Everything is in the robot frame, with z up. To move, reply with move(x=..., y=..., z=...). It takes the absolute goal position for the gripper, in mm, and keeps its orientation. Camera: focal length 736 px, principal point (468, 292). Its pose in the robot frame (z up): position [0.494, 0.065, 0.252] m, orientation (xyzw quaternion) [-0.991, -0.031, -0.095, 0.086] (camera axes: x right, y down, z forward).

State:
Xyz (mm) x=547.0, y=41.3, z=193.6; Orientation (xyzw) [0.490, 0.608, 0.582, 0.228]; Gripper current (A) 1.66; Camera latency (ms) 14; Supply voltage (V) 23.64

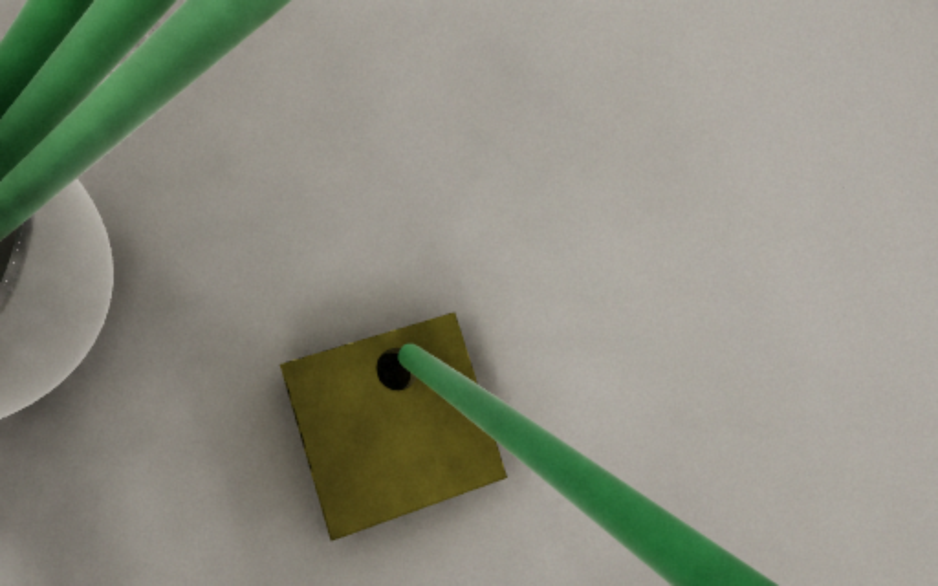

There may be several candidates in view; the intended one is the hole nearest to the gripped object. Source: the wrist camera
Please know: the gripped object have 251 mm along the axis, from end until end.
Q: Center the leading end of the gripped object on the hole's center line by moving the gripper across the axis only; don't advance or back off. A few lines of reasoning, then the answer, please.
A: Now at x=547.0, y=41.3, z=193.6
Move by x=-3.5, y=-3.9, z=0.0
x: 547.0 - 3.5 = 543.5
y: 41.3 - 3.9 = 37.4
z: 193.6 + 0.0 = 193.6
=> move(x=543.5, y=37.4, z=193.6)
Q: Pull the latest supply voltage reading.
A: 23.64 V
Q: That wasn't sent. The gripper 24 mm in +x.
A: move(x=571.0, y=41.3, z=193.6)
